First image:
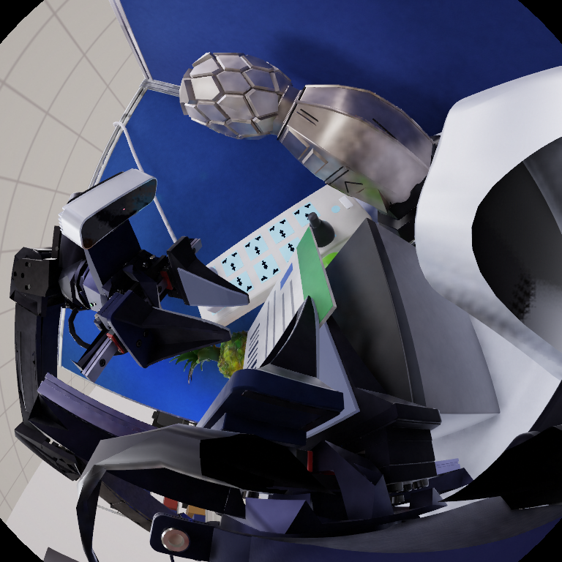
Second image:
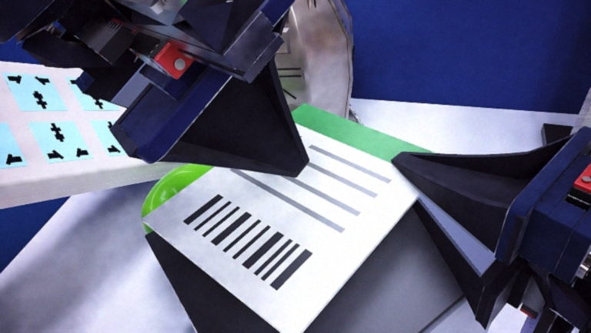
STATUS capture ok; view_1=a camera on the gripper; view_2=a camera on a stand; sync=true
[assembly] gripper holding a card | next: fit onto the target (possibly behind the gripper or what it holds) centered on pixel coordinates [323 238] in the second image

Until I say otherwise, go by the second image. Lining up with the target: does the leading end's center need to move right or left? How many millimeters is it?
Right, 9 mm
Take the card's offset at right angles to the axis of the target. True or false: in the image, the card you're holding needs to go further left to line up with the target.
False
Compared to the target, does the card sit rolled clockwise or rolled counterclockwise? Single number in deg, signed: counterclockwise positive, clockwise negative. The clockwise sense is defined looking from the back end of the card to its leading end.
14
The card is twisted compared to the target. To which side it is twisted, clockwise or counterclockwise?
Counterclockwise
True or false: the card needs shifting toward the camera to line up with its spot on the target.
True
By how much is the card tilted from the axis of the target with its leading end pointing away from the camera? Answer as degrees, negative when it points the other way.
-1
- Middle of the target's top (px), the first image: [313, 349]
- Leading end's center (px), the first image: [276, 325]
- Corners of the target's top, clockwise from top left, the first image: [366, 215], [415, 412], [262, 451], [277, 325]
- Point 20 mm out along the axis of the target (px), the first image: [287, 341]
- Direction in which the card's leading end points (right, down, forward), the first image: [0.90, 0.37, 0.24]
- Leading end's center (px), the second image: [300, 190]
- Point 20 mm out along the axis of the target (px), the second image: [321, 212]
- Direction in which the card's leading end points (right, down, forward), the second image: [0.09, 0.76, 0.65]
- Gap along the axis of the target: 28 mm
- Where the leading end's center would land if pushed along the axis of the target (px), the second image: [305, 227]
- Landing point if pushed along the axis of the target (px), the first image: [311, 337]
